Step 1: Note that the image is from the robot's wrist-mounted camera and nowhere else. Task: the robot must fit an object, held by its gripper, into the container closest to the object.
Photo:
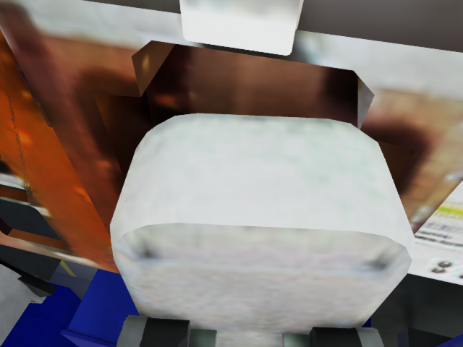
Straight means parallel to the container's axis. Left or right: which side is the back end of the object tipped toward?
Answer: Right

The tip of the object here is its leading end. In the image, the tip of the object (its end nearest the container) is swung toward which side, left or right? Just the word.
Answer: left

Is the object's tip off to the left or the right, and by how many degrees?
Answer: The left, 10.6°

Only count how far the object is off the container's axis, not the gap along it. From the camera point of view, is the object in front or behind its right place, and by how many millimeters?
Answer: In front, 1 mm

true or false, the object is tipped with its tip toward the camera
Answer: false

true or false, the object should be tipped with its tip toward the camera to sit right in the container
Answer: true

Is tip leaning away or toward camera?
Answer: away

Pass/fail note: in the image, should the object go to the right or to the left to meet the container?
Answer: To the left

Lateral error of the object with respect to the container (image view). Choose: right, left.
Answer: Right

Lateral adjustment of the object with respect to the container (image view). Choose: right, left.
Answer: Left
